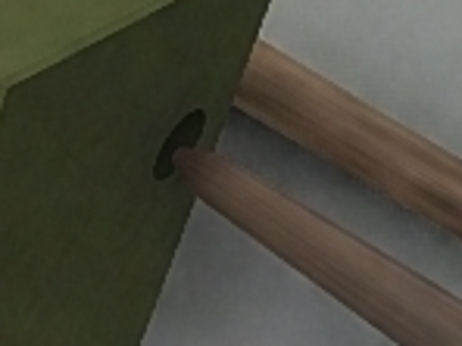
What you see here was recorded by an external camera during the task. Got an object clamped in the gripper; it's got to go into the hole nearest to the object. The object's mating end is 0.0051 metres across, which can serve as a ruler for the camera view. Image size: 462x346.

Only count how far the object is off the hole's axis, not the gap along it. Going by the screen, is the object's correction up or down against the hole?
The correction is up on the screen.

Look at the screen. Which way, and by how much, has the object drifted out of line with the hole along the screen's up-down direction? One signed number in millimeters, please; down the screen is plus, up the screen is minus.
+0.7 mm
